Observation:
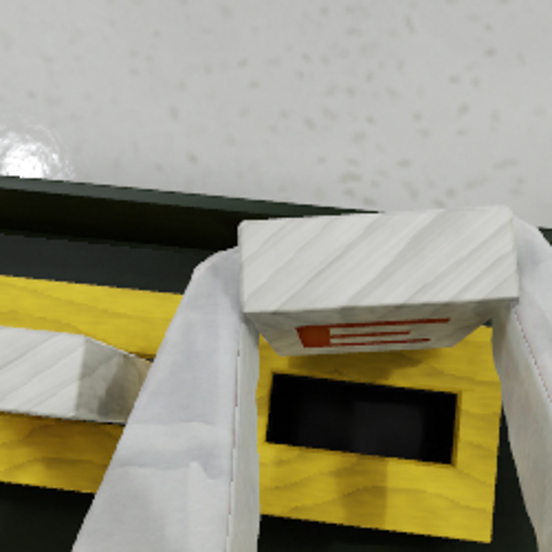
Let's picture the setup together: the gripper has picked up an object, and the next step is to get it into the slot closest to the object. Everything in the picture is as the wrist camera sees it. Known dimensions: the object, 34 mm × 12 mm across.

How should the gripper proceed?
Roll the object 9.4° clockwise, as seen from its tail end. Shift the object 0.7 mm left and 18.2 mm down in the image. Then push it straight in.
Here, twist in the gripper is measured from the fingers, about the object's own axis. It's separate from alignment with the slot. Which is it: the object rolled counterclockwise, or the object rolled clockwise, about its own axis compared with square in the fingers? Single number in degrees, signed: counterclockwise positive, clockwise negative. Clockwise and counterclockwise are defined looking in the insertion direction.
-0.3
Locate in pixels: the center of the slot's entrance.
(360, 417)
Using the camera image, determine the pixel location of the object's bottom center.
(363, 320)
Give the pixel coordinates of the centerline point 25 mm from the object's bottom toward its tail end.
(368, 299)
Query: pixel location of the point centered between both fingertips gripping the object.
(370, 272)
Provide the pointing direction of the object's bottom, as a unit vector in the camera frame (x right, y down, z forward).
[0.05, 0.15, 0.99]
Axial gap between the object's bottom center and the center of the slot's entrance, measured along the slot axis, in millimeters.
Hard to tell from nearly end-on: about 0 to 5 mm. A side view would help.
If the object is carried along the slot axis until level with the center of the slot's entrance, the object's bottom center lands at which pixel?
(363, 323)
